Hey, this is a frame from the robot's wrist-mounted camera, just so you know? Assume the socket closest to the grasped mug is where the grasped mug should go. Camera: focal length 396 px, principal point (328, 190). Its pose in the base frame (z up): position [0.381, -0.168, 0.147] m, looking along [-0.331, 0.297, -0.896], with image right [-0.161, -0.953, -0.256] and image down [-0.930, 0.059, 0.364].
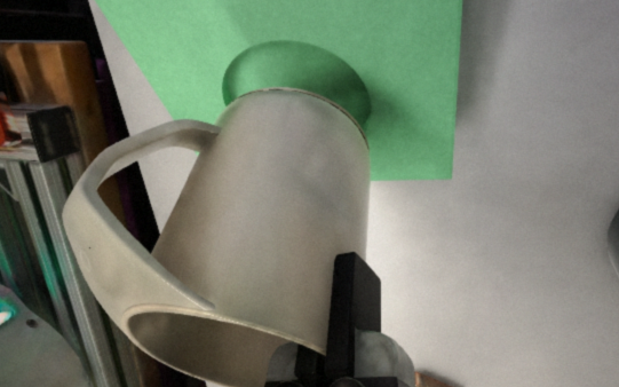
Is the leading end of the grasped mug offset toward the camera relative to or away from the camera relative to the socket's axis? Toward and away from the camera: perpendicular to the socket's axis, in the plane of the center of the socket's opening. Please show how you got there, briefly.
Leading end at (293, 150), socket at (296, 108)
Gap along the axis ≈ 33.7 mm
Pushed straight in, it lands at (304, 105)
Its miss has a component of 5.1 px toward the camera
Scale that way ≈ 1.36 px/mm
Offset = 5.1 / 1.36 = 3.7 mm
Answer: toward
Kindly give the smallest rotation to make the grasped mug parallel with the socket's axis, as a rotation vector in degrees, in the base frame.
[-1, -2, -1]
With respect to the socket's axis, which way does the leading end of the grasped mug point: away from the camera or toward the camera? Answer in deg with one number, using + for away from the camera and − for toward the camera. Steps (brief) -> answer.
If it were straight, the grasped mug would be seen about 49° from end-on
It's seen about 46° from end-on
Its tail end leans 49 - 46 = 3° toward the camera, so its leading end points away from the camera
Answer: 3
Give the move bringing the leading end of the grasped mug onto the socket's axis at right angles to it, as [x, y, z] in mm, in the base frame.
[-0.9, 5.5, -0.6]
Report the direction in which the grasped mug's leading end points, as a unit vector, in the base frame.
[0.48, 0.02, -0.88]
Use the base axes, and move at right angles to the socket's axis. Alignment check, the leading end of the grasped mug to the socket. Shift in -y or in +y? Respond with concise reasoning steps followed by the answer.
Move right ≈ -4.1 mm, along [-0.44, -0.86, -0.26]
Move away from the camera ≈ 3.7 mm, along [-0.74, 0.51, -0.44]
y: -4.1 × -0.86 + 3.7 × 0.51 = 5.4 mm
Answer: +y
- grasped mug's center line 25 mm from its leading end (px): (283, 188)
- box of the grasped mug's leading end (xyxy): [218, 86, 369, 197]
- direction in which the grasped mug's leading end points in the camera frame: [0.13, -0.77, 0.63]
